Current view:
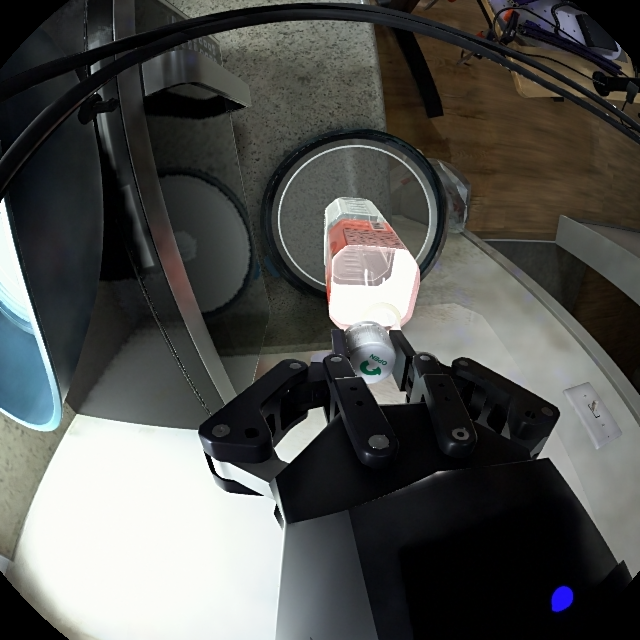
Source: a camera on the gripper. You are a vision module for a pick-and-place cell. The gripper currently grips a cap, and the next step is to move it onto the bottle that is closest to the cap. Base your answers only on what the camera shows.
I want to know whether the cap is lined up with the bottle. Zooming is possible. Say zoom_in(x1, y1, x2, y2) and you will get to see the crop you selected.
zoom_in(270, 270, 440, 440)
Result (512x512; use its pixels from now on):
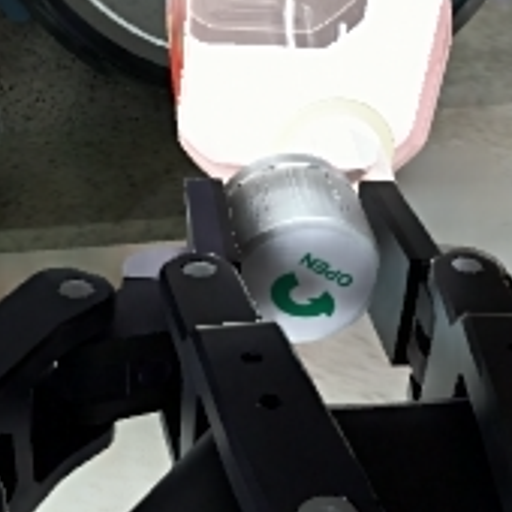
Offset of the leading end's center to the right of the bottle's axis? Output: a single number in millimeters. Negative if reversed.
-14
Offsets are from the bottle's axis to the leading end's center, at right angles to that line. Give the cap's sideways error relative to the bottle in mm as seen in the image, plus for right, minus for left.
-14 mm
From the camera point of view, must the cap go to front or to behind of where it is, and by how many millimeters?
To behind, 15 mm
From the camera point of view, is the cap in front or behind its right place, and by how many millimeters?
In front, 15 mm
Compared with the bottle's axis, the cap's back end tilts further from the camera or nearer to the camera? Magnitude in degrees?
6° nearer
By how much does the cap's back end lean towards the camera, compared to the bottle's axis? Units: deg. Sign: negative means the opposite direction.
6
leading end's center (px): x=283, y=217
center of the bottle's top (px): x=349, y=207
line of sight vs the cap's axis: 34°
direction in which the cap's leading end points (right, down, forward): [0.00, -0.48, 0.88]
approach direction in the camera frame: [0.01, -0.57, 0.82]
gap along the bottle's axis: 16 mm
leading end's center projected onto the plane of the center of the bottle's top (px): x=275, y=171
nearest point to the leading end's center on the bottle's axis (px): x=361, y=254
